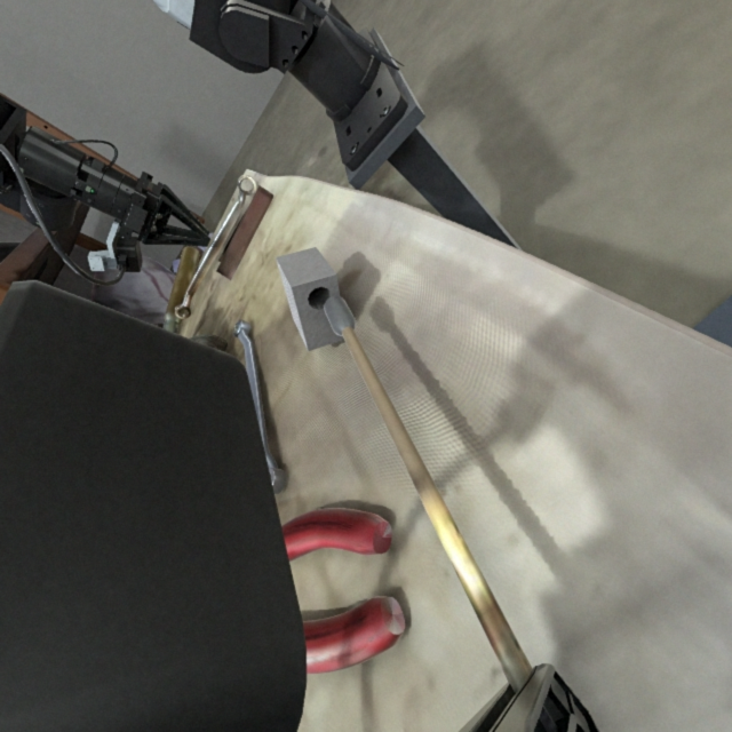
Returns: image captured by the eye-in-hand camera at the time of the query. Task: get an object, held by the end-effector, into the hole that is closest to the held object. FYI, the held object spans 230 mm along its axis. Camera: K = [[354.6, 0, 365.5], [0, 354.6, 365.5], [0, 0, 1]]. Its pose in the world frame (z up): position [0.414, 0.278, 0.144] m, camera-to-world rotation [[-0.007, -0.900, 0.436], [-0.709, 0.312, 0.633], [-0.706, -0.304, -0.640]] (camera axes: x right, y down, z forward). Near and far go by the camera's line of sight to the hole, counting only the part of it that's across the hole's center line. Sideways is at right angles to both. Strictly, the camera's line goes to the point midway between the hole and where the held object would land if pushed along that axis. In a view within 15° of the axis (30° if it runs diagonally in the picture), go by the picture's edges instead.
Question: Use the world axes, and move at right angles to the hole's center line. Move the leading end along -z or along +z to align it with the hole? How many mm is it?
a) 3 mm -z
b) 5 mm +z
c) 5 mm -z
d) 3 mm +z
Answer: b

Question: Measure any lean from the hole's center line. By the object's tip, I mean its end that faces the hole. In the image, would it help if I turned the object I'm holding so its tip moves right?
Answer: No

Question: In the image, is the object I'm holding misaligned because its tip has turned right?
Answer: Yes

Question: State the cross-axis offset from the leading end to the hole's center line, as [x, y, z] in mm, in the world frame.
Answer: [-1.6, 2.6, 5.3]

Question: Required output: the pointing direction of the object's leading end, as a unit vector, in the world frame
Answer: [0.88, 0.47, -0.03]

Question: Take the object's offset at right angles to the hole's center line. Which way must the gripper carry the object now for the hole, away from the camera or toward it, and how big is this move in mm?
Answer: Toward the camera, 3 mm.

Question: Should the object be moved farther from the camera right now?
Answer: No
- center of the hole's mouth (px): (320, 298)
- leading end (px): (334, 305)
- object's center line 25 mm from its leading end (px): (346, 329)
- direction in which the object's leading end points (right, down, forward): [-0.32, -0.63, 0.70]
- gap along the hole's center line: 10 mm
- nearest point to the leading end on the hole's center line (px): (325, 306)
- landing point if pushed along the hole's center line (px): (329, 298)
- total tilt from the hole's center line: 4°
